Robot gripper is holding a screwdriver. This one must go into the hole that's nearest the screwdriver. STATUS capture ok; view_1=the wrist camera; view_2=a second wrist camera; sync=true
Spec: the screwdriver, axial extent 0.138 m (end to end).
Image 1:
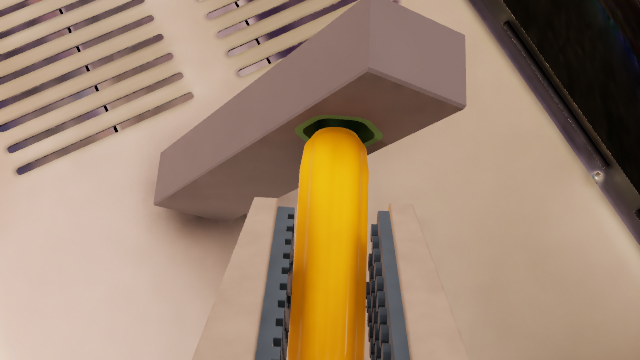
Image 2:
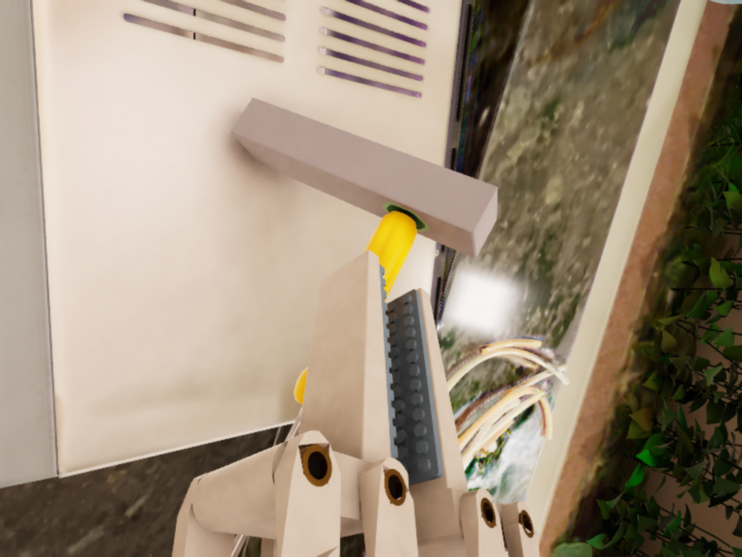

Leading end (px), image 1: (336, 135)
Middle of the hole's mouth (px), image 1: (338, 133)
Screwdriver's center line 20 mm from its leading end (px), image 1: (331, 228)
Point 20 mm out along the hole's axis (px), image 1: (334, 228)
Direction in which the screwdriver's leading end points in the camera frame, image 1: [0.05, -0.91, 0.42]
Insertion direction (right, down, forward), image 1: [0.06, -0.93, 0.35]
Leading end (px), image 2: (403, 217)
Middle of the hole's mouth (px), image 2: (405, 217)
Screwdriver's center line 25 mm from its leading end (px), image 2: (369, 284)
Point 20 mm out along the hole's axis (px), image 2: (375, 269)
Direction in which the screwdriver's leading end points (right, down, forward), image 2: [0.45, -0.87, 0.19]
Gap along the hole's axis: 0 mm
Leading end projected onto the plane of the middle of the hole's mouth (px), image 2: (404, 216)
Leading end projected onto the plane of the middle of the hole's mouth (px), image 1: (336, 133)
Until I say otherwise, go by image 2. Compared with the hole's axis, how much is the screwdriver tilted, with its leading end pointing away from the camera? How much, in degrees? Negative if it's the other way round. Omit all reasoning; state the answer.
3
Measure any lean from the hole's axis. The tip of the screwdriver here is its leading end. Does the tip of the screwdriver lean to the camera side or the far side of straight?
It leans to the far side, by 3°.
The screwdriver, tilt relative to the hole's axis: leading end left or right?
Left
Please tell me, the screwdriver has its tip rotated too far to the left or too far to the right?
Too far to the left.
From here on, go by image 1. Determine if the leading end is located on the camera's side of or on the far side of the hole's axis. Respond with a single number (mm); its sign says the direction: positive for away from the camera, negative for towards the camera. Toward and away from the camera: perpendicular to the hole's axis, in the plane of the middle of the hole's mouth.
0
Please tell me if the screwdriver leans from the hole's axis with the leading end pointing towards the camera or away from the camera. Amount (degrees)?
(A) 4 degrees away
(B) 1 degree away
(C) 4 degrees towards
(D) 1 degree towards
A
